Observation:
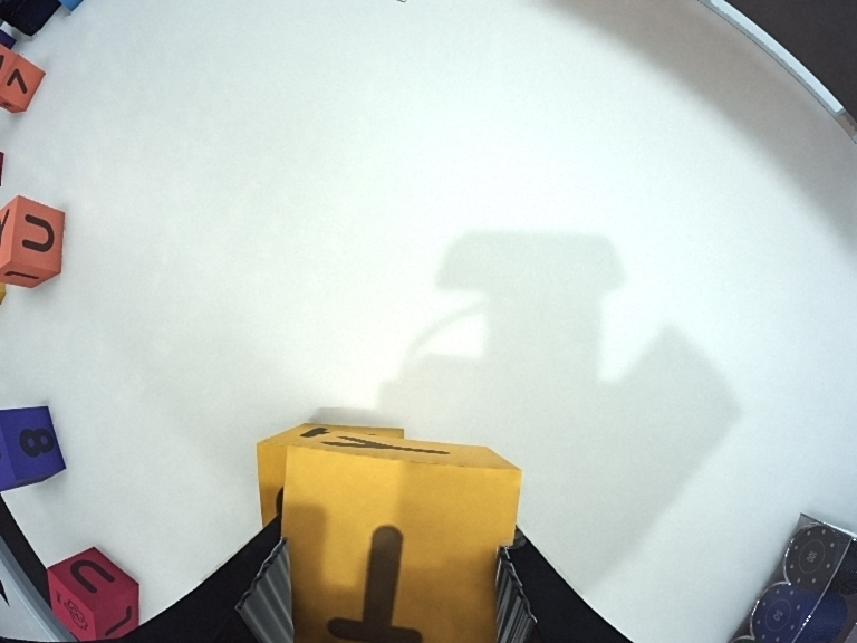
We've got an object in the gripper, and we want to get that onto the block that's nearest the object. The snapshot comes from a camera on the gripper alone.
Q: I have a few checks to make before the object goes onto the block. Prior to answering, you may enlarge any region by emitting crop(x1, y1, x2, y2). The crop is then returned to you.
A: crop(130, 173, 600, 643)
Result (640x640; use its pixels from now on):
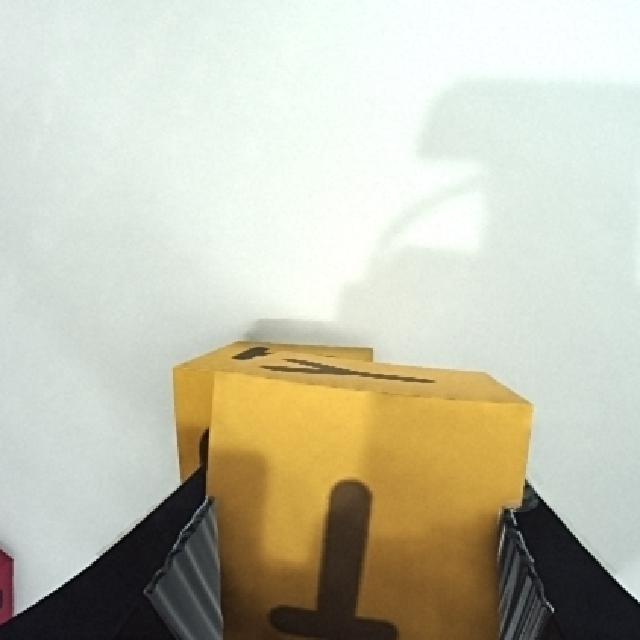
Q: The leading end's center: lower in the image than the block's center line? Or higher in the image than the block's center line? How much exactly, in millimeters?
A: 6.8 mm higher
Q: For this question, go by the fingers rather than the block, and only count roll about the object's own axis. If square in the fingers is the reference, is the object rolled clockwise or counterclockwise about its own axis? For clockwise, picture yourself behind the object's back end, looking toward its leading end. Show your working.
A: Across its leading end, its midline runs from [272, 448] to [475, 470]
Square in the fingers, that would run from [272, 458] to [476, 460]
So it's rolled about 6° clockwise
Answer: clockwise
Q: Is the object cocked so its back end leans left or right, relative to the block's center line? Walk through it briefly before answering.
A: Leading end at [373, 462]
30 mm back along its center line: [365, 502]
If it were straight, that would be at [350, 518]
The difference has a component of 15.2 px right
At about 5.26 px/mm, that's 15.2 / 5.26 = 2.9 mm
Its back end leans asin(2.9 / 30) = 6° that way, so its leading end points left
Answer: right
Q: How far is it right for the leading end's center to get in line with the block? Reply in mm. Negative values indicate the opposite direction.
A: -33.2
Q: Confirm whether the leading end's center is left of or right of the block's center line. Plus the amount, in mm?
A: 33.2 mm right
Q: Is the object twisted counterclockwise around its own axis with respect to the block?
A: no
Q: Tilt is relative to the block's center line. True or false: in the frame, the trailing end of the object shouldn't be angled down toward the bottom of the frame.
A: False
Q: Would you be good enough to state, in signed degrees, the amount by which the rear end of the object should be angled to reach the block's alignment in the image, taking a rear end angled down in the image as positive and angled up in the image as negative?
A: +7°
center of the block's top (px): [257, 461]
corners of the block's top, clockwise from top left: [171, 366], [345, 381], [349, 549], [184, 525]
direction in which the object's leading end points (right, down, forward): [-0.01, 0.20, 0.98]
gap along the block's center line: 9.8 mm
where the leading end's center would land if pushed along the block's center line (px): [378, 448]
